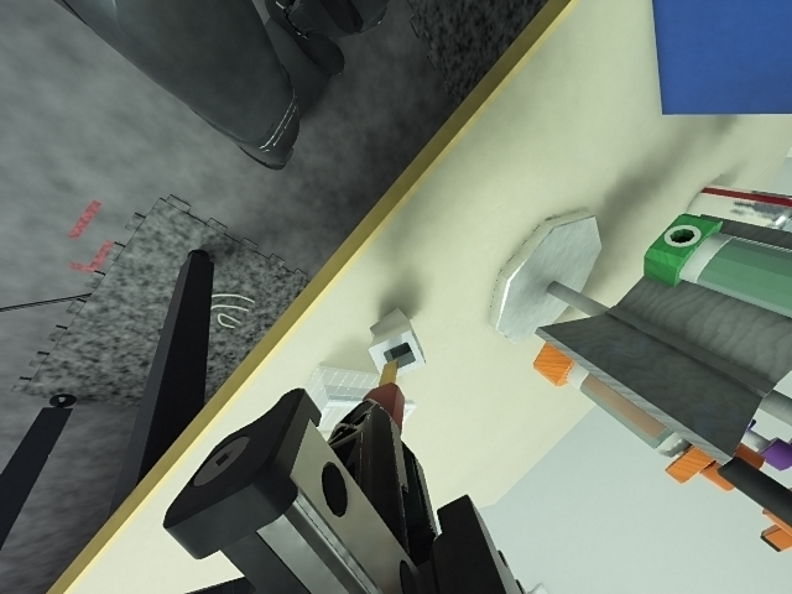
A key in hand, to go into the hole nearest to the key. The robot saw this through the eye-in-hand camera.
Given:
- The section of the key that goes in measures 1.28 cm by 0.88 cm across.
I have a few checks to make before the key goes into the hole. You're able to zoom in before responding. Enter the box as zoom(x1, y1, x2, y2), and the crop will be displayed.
zoom(330, 300, 460, 430)
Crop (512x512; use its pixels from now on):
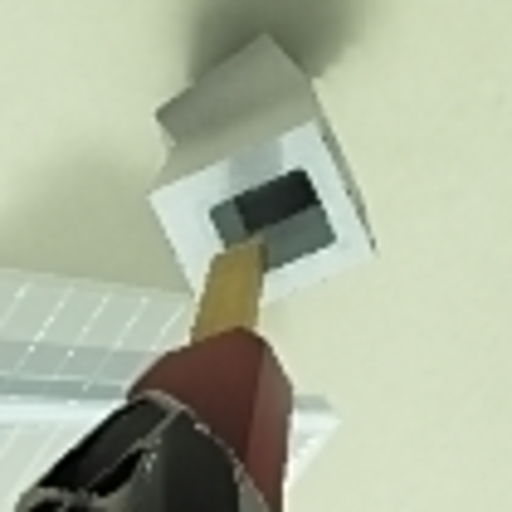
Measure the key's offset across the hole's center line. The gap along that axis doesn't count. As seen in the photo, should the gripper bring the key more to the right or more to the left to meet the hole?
It should bring it more to the right.
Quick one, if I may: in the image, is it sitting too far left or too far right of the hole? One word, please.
left
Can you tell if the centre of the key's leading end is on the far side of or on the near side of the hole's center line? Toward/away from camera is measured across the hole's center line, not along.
far side
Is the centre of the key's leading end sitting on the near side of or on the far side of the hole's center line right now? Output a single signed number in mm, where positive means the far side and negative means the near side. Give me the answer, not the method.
1.7
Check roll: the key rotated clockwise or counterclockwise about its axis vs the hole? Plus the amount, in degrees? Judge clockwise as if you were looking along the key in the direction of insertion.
counterclockwise, 1°
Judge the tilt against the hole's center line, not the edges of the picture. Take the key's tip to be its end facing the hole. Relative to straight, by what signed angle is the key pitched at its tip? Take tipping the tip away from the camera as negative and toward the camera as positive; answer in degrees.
+15°
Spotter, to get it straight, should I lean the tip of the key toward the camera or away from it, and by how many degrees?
Away from the camera, 15°
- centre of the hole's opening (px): [272, 225]
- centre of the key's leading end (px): [241, 248]
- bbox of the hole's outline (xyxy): [205, 165, 339, 285]
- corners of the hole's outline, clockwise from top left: [205, 208], [304, 165], [339, 241], [240, 285]
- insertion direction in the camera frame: [0.04, -0.05, 1.00]
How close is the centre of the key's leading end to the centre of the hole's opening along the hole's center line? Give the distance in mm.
Can't tell exactly at this size: probably 0 to 17 mm. A closer look would help.
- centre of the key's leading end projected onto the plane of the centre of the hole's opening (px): [244, 231]
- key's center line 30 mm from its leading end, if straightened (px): [228, 317]
